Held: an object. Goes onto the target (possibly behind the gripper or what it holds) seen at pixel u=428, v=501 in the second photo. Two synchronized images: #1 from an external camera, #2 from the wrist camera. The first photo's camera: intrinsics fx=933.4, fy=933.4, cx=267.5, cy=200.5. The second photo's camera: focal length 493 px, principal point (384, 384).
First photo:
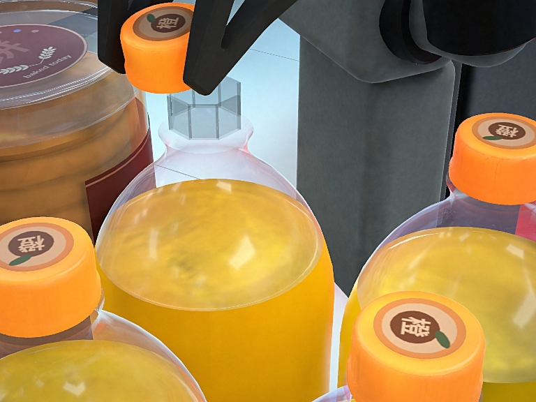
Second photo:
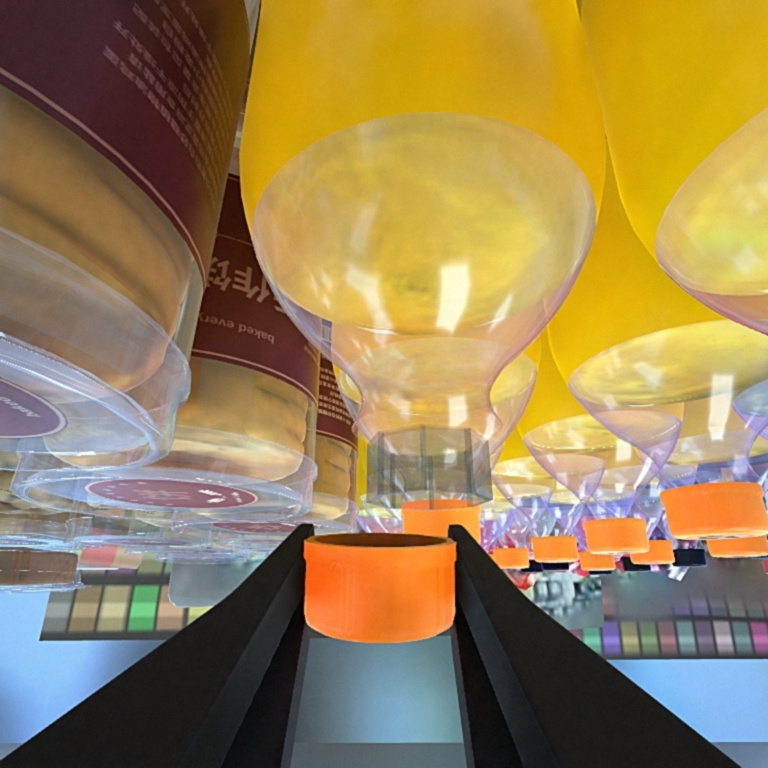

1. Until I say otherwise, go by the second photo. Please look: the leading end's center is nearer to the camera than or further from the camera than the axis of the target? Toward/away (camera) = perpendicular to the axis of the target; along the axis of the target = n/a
further
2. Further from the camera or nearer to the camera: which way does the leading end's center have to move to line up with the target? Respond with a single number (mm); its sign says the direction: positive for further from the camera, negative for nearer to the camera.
-3
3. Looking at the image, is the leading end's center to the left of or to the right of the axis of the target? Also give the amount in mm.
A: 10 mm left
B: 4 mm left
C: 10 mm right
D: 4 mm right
A
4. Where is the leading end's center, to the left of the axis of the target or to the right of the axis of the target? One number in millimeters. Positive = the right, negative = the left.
-10
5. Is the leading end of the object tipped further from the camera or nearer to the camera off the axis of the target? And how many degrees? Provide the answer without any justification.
nearer, 11°
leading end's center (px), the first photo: (173, 65)
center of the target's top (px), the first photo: (204, 89)
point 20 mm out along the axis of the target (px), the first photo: (202, 33)
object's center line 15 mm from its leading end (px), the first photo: (165, 27)
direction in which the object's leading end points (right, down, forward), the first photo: [0.10, 0.74, 0.67]
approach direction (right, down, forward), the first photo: [0.00, 0.84, 0.55]
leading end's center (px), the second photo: (380, 539)
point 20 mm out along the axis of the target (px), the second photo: (432, 606)
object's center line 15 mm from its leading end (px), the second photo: (379, 616)
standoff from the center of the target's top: 7 mm
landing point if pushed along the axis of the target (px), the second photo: (380, 503)
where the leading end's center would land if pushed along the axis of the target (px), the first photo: (174, 85)
